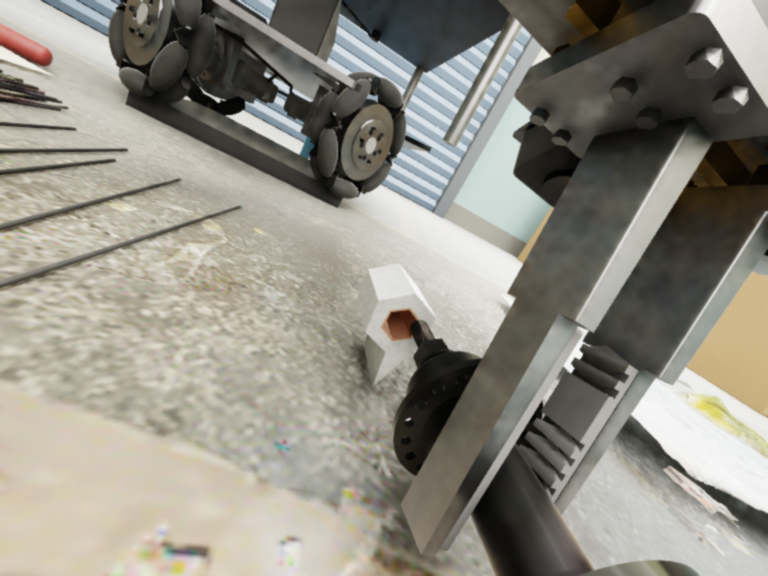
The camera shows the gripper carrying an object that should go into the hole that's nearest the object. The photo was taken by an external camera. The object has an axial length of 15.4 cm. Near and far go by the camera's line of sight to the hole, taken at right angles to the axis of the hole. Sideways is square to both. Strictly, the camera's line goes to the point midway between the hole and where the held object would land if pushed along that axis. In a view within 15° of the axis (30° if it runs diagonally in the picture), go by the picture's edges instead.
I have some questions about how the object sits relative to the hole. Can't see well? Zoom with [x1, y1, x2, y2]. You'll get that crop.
[330, 290, 460, 420]
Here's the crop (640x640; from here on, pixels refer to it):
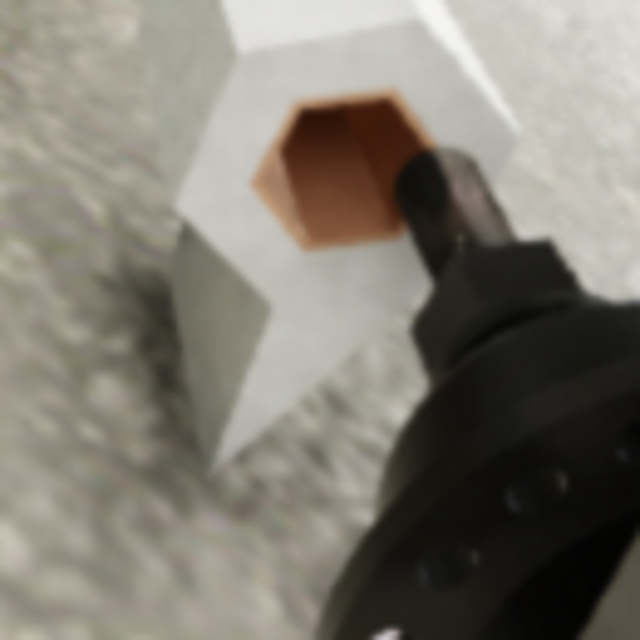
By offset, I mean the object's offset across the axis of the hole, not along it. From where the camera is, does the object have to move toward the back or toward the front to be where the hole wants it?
front
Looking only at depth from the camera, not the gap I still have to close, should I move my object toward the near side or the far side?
Toward the near side.
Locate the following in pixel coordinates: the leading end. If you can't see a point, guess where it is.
(434, 180)
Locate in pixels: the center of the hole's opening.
(349, 171)
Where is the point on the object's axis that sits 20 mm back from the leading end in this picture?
(503, 316)
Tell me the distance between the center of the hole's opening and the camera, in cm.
14.4 cm
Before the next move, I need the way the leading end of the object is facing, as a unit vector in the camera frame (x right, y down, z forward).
[-0.17, -0.40, 0.90]
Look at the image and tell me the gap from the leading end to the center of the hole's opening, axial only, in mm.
1.5
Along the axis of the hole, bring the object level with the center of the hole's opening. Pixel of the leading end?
(430, 171)
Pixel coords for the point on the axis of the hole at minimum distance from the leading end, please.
(352, 180)
